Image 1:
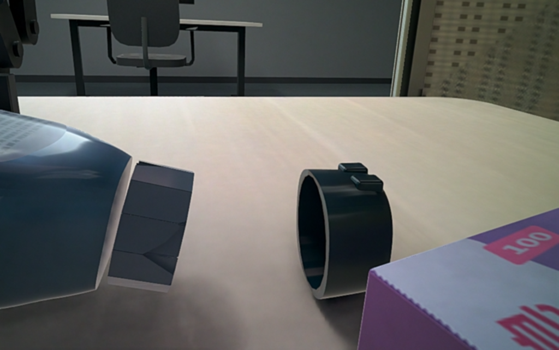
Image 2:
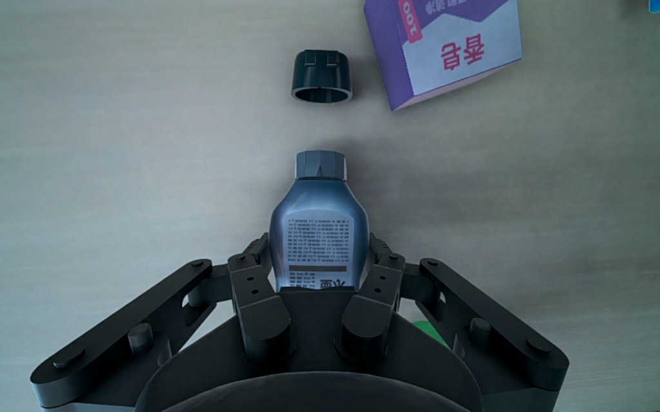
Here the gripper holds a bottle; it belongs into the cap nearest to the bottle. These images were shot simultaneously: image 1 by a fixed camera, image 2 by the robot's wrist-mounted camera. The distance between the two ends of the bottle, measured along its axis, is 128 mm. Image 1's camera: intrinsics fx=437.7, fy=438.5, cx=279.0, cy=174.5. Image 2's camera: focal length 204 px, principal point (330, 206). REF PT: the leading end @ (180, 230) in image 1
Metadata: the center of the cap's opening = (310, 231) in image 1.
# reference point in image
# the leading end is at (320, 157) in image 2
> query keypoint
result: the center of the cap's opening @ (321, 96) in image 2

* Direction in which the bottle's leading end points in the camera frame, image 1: [0.94, 0.22, 0.25]
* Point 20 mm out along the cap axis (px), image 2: (321, 128)
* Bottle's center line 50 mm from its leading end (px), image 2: (319, 230)
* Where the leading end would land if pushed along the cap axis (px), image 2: (321, 95)
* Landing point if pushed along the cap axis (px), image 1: (310, 223)
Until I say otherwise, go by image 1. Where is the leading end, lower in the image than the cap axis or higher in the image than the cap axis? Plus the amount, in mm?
Higher, 2.4 mm
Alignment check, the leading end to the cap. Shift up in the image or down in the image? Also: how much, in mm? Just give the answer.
Down, 2.4 mm
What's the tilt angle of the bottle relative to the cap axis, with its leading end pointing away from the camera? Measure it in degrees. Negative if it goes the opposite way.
7
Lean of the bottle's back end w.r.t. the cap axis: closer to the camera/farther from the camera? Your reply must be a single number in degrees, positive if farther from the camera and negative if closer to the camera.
-7
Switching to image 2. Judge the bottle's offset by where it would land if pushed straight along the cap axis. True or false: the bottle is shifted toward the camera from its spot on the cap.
True
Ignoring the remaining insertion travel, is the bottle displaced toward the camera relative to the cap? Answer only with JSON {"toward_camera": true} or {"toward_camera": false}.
{"toward_camera": true}
